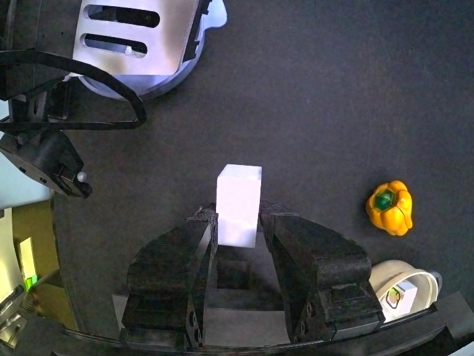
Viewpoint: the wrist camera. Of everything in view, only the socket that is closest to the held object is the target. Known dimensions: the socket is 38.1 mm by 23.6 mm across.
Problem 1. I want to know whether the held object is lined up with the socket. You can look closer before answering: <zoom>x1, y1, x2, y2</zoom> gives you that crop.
<zoom>170, 130, 360, 320</zoom>
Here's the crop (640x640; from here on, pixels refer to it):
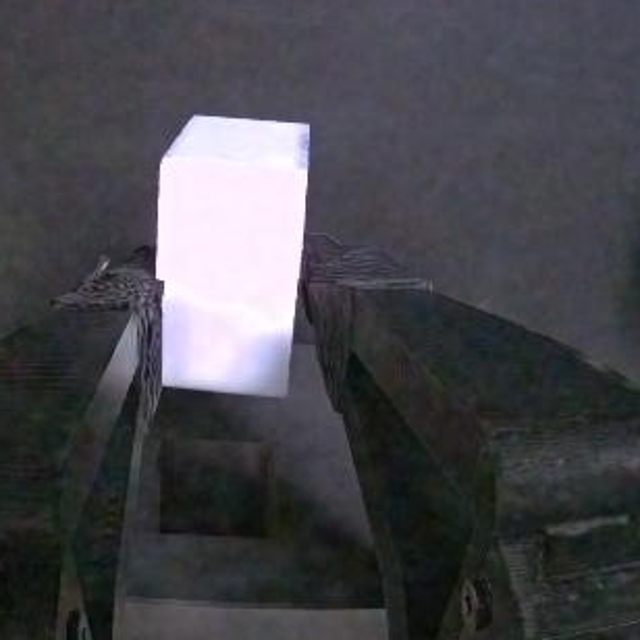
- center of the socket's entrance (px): [214, 483]
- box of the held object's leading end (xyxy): [152, 300, 292, 403]
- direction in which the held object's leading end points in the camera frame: [-0.06, 0.97, 0.25]
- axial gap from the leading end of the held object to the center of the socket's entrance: 27.7 mm
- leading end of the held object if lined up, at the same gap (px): [221, 349]
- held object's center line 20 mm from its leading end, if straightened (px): [236, 239]
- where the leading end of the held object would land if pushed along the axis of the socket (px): [222, 479]
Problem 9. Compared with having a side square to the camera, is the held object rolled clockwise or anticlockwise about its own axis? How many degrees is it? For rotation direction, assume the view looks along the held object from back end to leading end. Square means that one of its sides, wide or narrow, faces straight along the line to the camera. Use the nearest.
3.9° clockwise
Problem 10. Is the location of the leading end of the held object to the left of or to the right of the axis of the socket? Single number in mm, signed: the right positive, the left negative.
1.5
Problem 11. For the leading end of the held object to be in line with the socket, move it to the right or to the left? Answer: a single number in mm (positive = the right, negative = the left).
-1.5
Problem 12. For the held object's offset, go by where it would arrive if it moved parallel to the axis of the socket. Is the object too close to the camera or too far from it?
Too far
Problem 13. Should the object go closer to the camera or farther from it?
Closer
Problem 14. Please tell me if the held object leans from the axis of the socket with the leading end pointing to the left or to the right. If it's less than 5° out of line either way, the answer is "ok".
ok
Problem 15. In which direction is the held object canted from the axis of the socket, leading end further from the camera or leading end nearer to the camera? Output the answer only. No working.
further
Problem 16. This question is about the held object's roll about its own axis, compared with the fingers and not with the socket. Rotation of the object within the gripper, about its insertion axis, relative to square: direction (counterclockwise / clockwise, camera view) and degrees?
clockwise, 8.2°
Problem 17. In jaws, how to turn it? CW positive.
-8.2°
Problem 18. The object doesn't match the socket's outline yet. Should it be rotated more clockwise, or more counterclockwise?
It should be rotated more counterclockwise.
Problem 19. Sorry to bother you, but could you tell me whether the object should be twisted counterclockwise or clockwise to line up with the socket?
Counterclockwise
